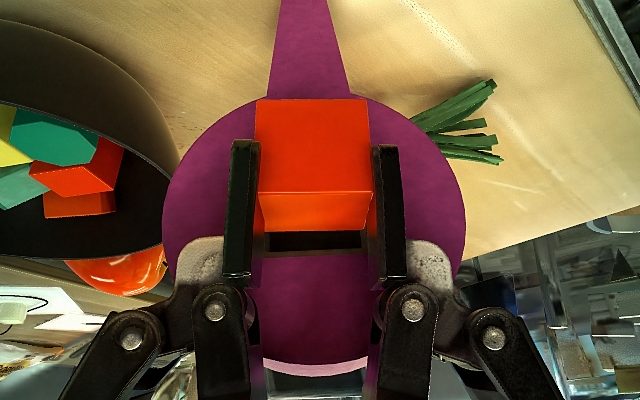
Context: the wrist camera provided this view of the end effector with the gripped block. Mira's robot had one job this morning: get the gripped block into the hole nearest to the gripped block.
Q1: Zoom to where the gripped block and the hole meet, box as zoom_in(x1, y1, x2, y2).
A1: zoom_in(200, 90, 420, 310)
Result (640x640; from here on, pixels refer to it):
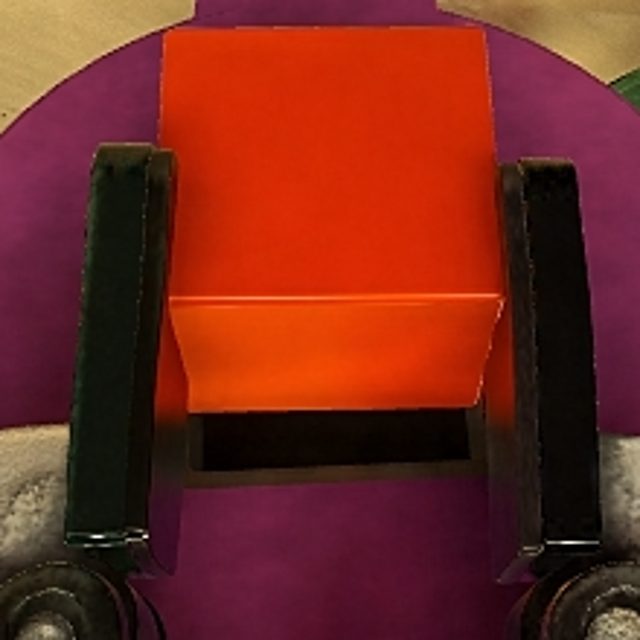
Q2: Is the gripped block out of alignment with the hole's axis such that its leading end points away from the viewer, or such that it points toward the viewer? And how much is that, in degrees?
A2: 1° away
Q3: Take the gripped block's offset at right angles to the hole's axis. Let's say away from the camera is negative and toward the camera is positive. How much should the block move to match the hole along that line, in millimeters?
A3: +2 mm
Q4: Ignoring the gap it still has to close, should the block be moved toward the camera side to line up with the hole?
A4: Yes
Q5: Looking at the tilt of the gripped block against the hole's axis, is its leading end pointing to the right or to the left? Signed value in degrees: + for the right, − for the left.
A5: 0
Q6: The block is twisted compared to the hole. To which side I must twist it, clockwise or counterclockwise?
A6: Counterclockwise
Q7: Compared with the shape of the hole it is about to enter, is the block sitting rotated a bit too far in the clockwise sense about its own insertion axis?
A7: Yes
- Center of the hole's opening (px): (332, 334)
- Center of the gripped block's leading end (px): (327, 285)
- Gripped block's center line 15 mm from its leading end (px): (327, 218)
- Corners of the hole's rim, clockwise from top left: (189, 221), (462, 210), (489, 458), (188, 472)
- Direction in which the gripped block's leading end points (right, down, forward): [-0.02, 0.44, 0.90]
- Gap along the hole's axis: 9 mm
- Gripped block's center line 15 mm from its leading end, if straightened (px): (326, 216)
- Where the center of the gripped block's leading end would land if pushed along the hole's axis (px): (327, 321)
